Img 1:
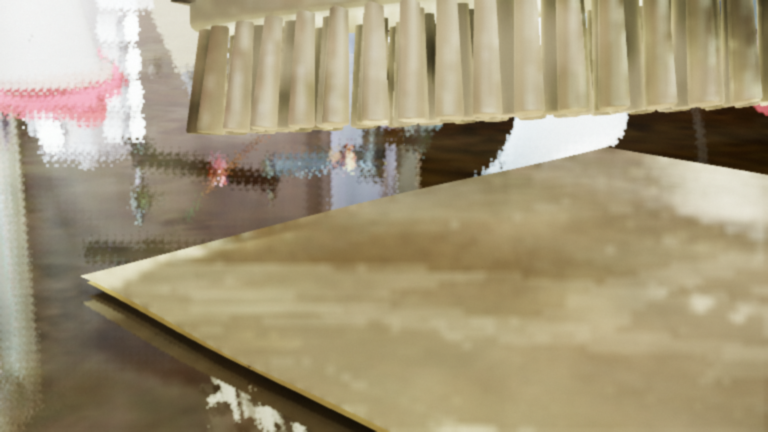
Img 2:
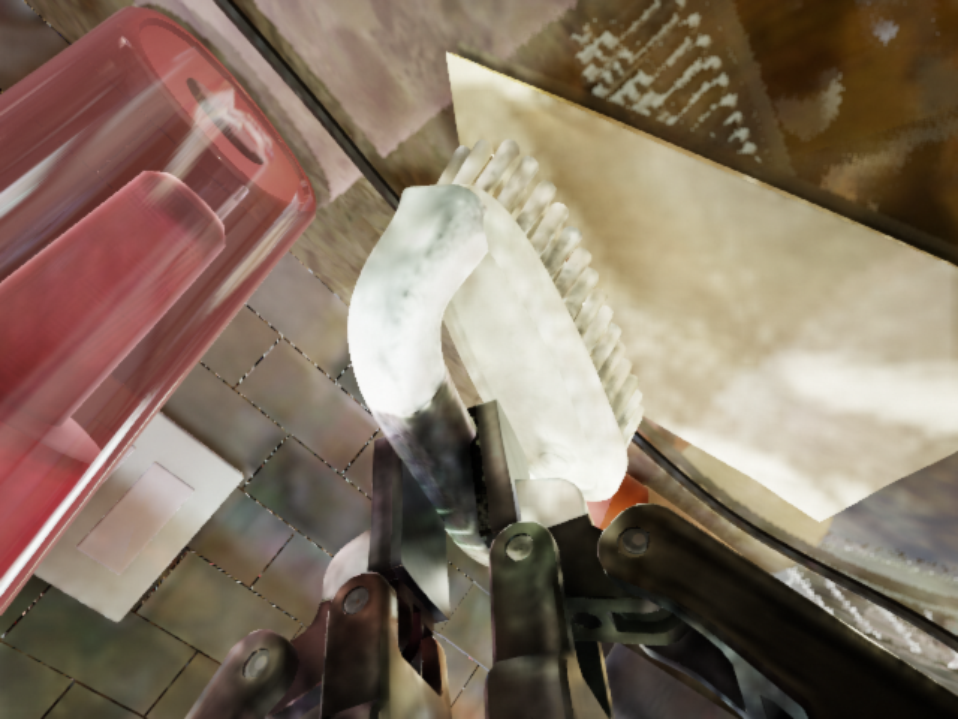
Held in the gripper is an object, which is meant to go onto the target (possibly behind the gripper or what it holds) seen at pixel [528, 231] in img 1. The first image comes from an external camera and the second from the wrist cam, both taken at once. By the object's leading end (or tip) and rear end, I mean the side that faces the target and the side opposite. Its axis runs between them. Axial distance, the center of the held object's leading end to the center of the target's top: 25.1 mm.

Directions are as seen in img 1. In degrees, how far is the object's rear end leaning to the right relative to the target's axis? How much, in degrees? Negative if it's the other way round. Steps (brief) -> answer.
Leading end at [470, 121]
10 mm back along its center line: [468, 62]
If it were straight, that would be at [472, 63]
The difference has a component of 4.8 px to the left
At about 5.91 px/mm, that's 4.8 / 5.91 = 0.8 mm
Its rear end leans asin(0.8 / 10) = 5° that way, so its leading end points to the right
So: -5

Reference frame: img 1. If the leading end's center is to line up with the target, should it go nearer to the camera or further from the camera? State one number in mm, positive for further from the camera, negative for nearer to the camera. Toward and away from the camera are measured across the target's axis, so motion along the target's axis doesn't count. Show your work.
Img 1: leading end at [470, 121], target at [528, 231]
Img 2: leading end at [555, 305], target at [673, 270]
Let g be the gap along the axis, d the offset away from img 1's camera, and s the offset to the right in img 1
s ≈ -11.3 mm
In img 1 it looks 18.3 mm out along the axis: 0.96 g + 0.29 d + 0.01 s = 18.3
In img 2 it looks 25.2 mm out along the axis: 0.83 g - 0.43 d + 0.36 s = 25.2
Solving: g = 25.1 mm, d = -19.6 mm
So: 19.6

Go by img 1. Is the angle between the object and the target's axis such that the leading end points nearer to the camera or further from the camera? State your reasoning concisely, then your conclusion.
If it were straight, the object would be seen about 79° from end-on
It's seen about 92° from end-on
Its rear end leans 92 - 79 = 13° further from the camera, so its leading end points nearer to the camera
So: Nearer

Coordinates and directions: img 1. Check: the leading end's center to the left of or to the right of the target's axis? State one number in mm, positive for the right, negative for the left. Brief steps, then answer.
Leading end at [470, 121], target at [528, 231]
Gap along the axis ≈ 25.1 mm
Pushed straight on, it lands at [466, 260]
Its miss has a component of 60.8 px to the left
Scale that way ≈ 5.4 px/mm
Offset = 60.8 / 5.4 = 11.3 mm
So: -11.3
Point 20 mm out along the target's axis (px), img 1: [533, 130]
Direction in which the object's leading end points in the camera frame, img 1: [0.05, 1.00, 0.06]
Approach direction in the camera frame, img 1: [-0.01, 0.96, 0.28]
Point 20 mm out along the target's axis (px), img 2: [636, 323]
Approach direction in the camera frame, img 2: [0.59, -0.75, 0.29]
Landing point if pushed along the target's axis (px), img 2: [602, 243]

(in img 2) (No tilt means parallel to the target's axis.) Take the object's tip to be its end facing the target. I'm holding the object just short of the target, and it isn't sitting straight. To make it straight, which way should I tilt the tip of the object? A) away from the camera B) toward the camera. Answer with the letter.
B

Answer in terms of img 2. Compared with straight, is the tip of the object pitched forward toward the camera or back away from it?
The tip is pitched back away from the camera.
